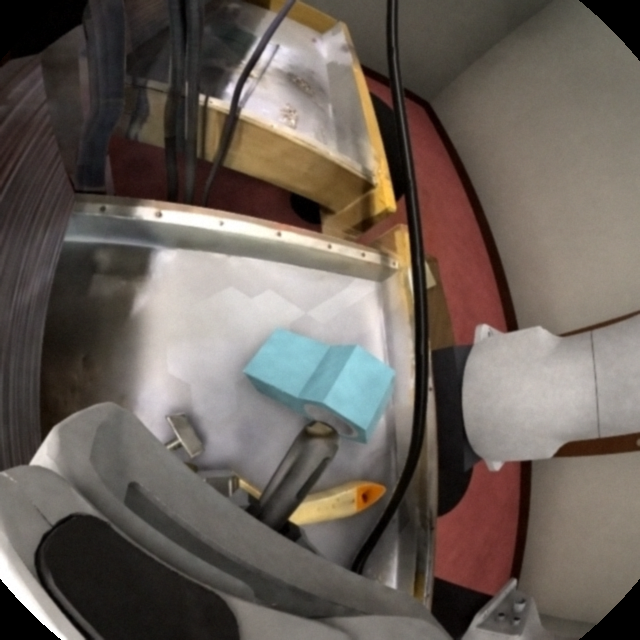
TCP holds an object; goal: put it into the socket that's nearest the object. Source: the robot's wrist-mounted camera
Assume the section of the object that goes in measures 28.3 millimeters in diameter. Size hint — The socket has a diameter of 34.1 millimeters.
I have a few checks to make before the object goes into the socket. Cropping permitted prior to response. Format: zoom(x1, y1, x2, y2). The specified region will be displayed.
zoom(220, 400, 410, 590)
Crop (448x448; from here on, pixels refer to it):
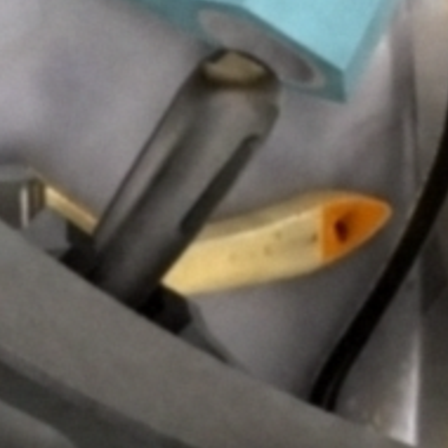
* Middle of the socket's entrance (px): (260, 51)
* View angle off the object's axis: 76°
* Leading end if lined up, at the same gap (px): (257, 54)
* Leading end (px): (256, 59)
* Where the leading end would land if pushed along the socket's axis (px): (258, 55)
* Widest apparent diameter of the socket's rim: 123 px
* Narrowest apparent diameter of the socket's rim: 32 px
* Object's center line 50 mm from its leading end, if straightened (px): (163, 210)

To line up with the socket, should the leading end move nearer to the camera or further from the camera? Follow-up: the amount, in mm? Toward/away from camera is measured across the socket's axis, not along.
Unclear from this view: somewhere between 8.0 mm nearer and 3.0 mm further. A closer look or another angle would help.
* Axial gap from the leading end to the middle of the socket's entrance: 1.2 mm
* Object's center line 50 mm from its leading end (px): (160, 208)

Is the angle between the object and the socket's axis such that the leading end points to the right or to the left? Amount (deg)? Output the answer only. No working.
Right, 1°

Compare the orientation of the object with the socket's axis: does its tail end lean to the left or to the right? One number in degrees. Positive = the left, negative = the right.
+1
